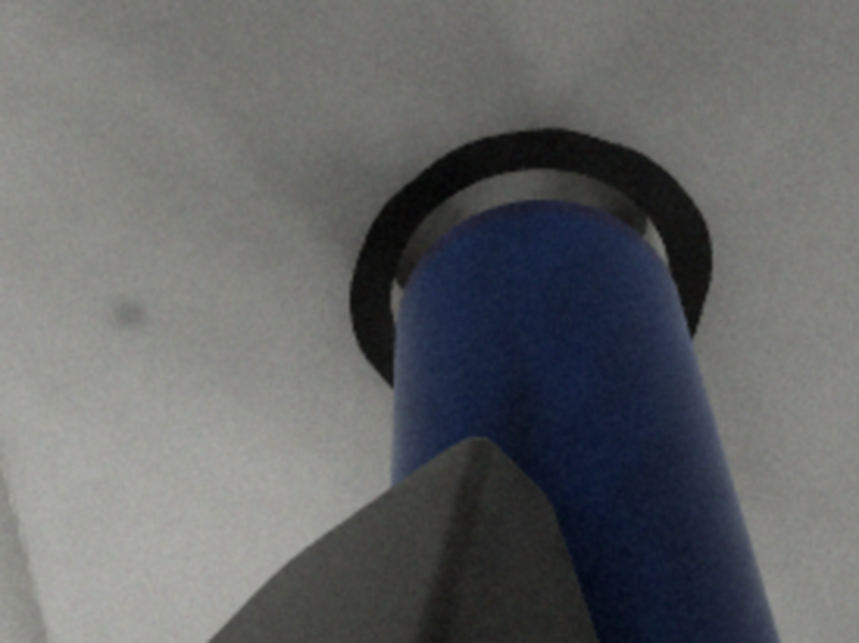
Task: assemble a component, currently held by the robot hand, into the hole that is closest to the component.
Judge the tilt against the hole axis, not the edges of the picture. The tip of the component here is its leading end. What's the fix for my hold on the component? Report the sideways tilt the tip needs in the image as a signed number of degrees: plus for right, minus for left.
-2.9°
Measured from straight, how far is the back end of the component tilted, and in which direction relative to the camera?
6.9°, toward the camera
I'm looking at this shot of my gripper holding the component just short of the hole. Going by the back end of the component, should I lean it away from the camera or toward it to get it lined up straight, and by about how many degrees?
Away from the camera, 6.9°
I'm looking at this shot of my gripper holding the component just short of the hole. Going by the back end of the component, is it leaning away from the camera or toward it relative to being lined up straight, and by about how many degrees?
Toward the camera, 6.9°
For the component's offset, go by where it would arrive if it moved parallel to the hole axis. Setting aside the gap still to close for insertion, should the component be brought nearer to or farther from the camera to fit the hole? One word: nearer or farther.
farther
